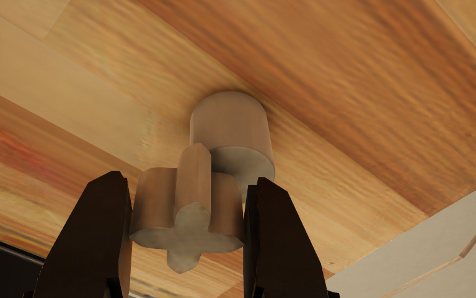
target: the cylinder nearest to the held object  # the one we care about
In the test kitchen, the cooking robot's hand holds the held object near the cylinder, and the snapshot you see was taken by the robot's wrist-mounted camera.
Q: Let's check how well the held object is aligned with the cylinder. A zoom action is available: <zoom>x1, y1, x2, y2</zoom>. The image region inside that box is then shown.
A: <zoom>10, 18, 290, 298</zoom>
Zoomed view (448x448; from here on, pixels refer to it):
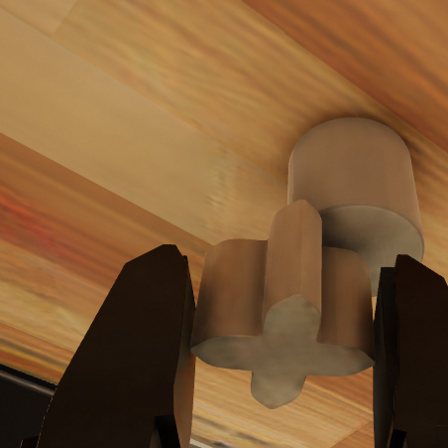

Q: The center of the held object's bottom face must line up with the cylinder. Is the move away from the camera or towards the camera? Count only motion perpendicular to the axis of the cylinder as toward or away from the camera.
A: Away

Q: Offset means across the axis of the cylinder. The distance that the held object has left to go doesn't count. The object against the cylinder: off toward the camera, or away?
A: toward the camera

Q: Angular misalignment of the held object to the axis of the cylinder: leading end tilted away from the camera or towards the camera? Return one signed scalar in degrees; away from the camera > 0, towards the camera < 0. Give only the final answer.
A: 1

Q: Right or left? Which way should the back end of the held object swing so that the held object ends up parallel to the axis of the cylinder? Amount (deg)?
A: Right, 1°

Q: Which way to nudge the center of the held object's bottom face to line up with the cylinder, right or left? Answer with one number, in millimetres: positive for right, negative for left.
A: 13.8
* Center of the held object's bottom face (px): (288, 259)
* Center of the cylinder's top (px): (356, 255)
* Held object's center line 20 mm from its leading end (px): (285, 337)
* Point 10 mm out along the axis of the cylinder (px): (358, 291)
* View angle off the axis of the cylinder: 46°
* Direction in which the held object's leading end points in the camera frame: [-0.04, -0.67, 0.75]
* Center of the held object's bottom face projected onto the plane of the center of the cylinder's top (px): (289, 252)
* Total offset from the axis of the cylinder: 13.9 mm
